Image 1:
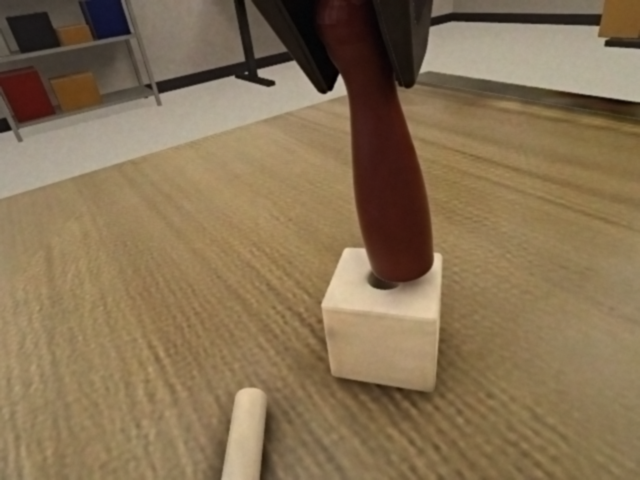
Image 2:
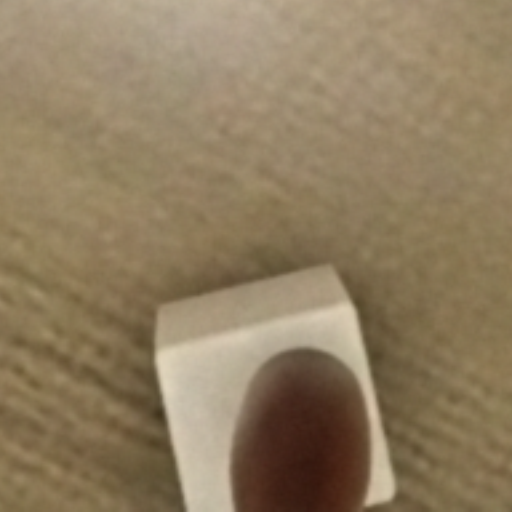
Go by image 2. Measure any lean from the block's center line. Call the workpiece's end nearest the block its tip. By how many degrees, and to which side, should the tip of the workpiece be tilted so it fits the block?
6° to the left

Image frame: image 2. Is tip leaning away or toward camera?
toward

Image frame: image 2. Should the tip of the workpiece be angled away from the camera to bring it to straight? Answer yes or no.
yes

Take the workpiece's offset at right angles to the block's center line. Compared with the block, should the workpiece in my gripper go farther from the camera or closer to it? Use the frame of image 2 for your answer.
It should go farther from the camera.

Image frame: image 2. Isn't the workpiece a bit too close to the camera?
Yes

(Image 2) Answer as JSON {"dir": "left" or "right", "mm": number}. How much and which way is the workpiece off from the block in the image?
{"dir": "right", "mm": 4.6}

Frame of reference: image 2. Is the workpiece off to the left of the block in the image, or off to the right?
It's off to the right.

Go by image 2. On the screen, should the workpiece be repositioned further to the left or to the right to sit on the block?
It should be repositioned further to the left.
